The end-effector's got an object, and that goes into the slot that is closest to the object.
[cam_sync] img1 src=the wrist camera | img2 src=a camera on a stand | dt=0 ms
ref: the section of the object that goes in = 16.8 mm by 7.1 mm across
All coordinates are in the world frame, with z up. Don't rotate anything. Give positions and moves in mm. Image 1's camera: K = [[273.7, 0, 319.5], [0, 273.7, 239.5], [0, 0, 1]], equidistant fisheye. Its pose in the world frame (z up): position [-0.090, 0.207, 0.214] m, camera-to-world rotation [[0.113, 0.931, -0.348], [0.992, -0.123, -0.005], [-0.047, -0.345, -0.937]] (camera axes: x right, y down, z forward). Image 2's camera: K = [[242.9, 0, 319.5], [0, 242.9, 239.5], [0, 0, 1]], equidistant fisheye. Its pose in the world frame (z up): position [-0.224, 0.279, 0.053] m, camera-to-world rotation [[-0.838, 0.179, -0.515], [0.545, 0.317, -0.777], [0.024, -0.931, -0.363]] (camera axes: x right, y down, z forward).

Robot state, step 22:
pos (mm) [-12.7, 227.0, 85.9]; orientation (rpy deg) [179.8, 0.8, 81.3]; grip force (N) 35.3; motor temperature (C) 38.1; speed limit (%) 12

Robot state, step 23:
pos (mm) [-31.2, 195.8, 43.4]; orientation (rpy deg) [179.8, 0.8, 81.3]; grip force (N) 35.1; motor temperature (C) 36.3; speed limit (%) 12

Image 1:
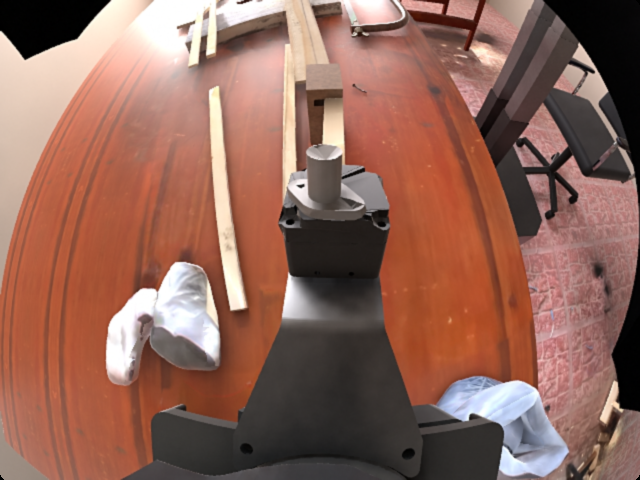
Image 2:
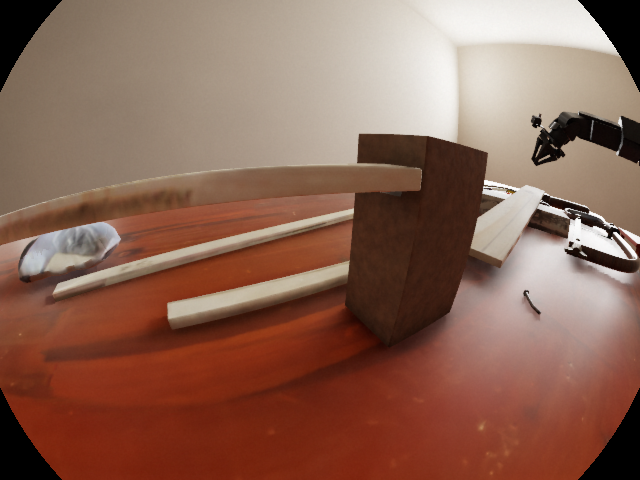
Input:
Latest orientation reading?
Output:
[179.8, 0.8, 81.3]

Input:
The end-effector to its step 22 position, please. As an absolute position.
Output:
[-12.7, 227.0, 85.9]
